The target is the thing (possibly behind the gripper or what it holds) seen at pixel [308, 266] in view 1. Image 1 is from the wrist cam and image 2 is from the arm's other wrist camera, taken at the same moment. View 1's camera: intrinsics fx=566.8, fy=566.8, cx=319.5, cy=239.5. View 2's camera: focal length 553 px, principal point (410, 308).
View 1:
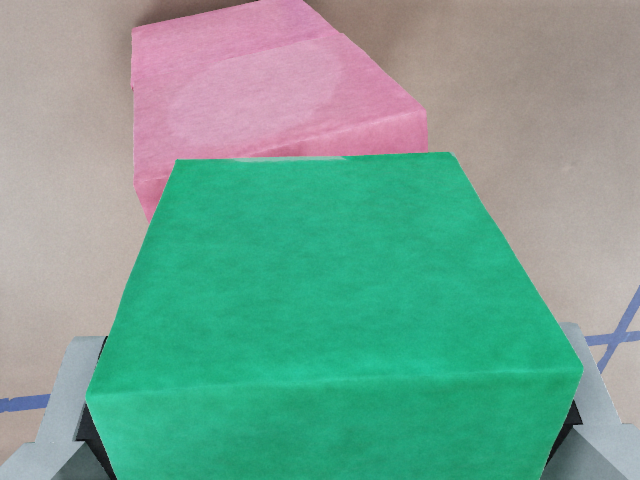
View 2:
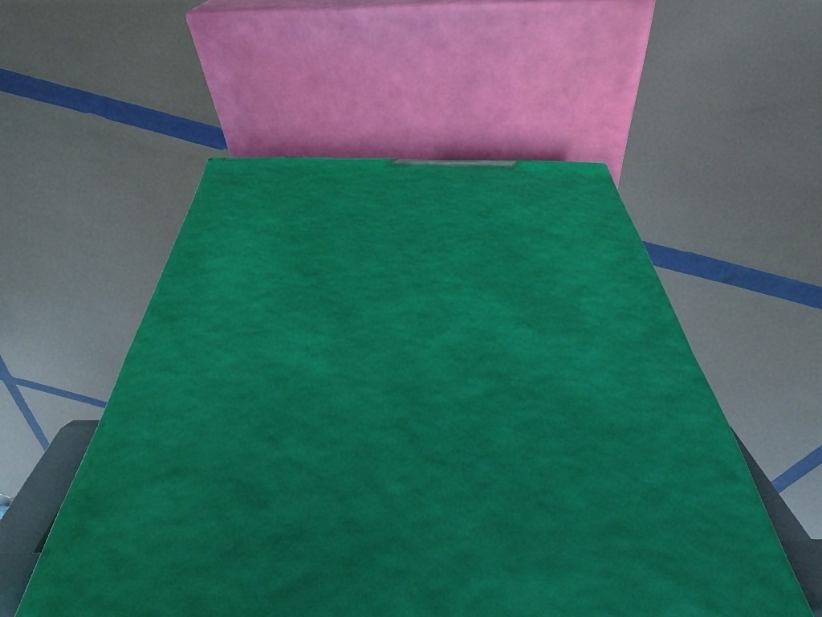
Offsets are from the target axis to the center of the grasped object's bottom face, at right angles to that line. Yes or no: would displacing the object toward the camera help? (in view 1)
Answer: No

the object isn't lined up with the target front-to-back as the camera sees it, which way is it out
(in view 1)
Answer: forward, toward the camera

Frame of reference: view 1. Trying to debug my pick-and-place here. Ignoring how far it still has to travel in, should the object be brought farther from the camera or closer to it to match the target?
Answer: Farther

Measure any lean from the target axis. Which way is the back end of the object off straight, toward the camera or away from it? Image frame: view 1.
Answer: Toward the camera, by 5.3°.

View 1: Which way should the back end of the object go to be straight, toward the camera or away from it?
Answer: Away from the camera, by 5.3°.

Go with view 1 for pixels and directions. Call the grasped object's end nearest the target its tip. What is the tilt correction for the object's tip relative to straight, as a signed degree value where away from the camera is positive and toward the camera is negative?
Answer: -5.3°

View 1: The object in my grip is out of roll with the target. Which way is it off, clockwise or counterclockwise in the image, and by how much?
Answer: Clockwise, by 7.2°.

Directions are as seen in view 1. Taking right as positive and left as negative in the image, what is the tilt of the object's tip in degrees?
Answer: 13.0°

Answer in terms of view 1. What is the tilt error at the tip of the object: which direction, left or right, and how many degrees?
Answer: Right, 13.0°
